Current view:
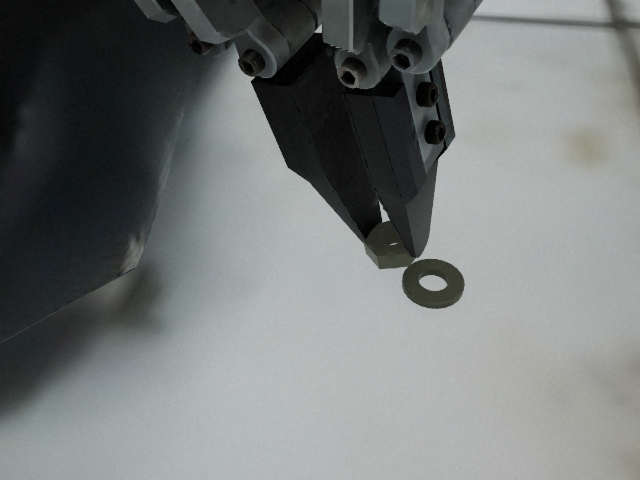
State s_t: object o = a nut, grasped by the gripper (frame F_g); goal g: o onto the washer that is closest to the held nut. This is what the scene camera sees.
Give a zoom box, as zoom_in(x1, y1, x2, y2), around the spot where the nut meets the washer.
zoom_in(270, 190, 480, 400)
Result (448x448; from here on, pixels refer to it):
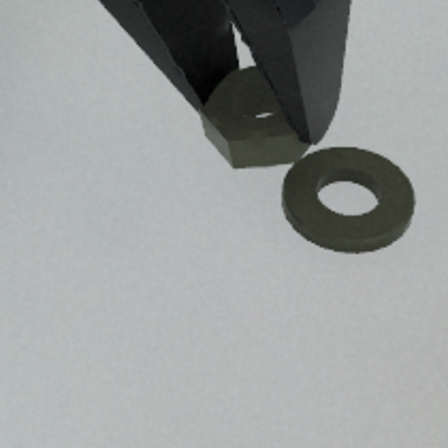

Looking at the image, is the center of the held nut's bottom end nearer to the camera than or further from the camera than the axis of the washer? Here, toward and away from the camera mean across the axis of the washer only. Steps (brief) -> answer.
Lower end at [267, 133], washer at [348, 191]
Gap along the axis ≈ 7.6 mm
Pushed straight on, it lands at [264, 173]
Its miss has a component of 8.1 px further from the camera
Scale that way ≈ 5.47 px/mm
Offset = 8.1 / 5.47 = 1.5 mm
Final answer: Further

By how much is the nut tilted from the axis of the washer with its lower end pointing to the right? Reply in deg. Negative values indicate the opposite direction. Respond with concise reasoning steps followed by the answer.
Lower end at [267, 133]
10 mm back along its center line: [254, 75]
If it were straight, that would be at [271, 77]
The difference has a component of 16.9 px to the left
At about 8.01 px/mm, that's 16.9 / 8.01 = 2.1 mm
Its top leans asin(2.1 / 10) = 12° that way, so its lower end points to the right
Final answer: 12
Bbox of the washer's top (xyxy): [282, 144, 415, 241]
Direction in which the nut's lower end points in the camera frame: [0.23, 0.75, 0.63]
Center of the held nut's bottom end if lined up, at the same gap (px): [354, 151]
